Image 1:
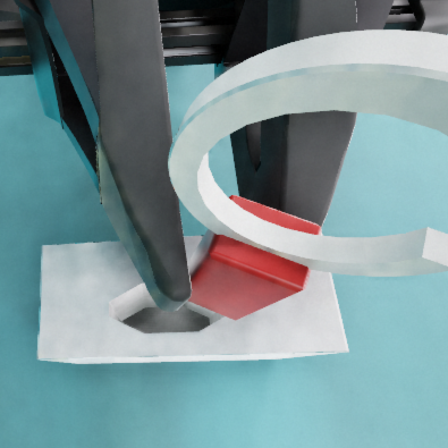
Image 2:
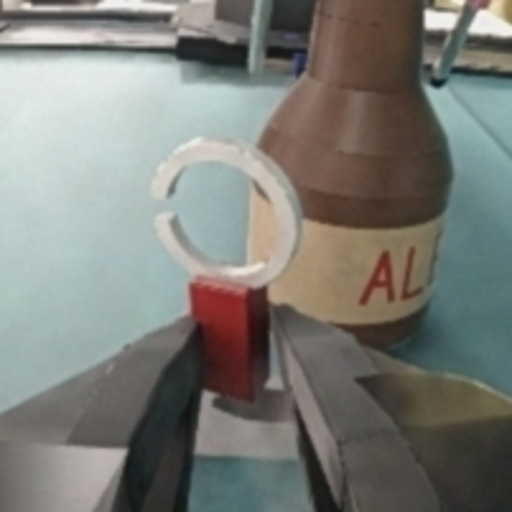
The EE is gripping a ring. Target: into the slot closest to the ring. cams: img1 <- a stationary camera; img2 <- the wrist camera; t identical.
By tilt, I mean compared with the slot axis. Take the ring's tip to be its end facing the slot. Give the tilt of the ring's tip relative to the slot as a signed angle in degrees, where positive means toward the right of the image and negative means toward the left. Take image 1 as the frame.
-5°
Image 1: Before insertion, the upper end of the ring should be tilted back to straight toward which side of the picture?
Left
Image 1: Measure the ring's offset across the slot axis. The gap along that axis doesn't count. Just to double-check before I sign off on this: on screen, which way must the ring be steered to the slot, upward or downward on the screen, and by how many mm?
Downward, 2.8 mm
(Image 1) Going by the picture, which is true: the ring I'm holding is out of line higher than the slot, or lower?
higher
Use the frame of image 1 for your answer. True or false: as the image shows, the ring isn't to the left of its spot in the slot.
True
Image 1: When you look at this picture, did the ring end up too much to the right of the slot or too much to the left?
right
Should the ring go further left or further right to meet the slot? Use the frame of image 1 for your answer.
left
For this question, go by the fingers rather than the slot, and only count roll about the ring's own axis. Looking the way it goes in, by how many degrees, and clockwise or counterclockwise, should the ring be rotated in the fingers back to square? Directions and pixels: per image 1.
It should be rotated 26° counterclockwise back to square.
